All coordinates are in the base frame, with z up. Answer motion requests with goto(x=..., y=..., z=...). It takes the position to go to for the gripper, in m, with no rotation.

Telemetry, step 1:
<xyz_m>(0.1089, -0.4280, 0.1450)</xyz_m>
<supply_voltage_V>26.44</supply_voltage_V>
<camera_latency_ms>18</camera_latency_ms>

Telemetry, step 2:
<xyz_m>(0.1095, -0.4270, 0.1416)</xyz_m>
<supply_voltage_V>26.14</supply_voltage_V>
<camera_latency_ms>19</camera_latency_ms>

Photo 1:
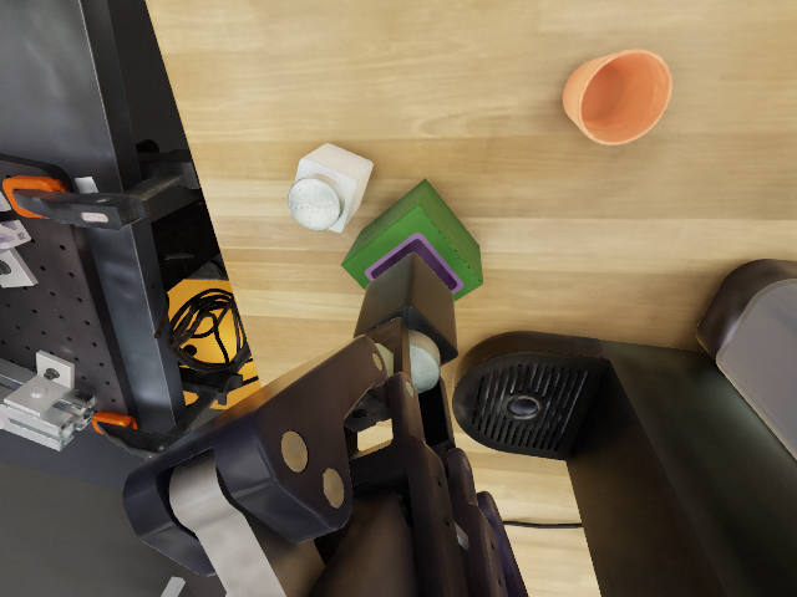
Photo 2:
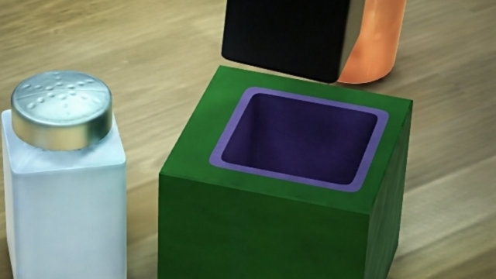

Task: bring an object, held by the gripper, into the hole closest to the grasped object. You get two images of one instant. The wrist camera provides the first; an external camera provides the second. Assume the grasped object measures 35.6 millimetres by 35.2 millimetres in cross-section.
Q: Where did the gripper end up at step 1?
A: (0.1089, -0.4280, 0.1450)

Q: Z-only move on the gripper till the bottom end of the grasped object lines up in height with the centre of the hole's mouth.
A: goto(x=0.1095, y=-0.4270, z=0.1139)

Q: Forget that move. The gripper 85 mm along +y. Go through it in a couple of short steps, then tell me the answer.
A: Now at (0.1095, -0.4270, 0.1416)
Move by (0.0000, 0.0850, 0.0000)
x: 0.1095 + 0.0000 = 0.1095
y: -0.4270 + 0.0850 = -0.3420
z: 0.1416 + 0.0000 = 0.1416
=> goto(x=0.1095, y=-0.3420, z=0.1416)
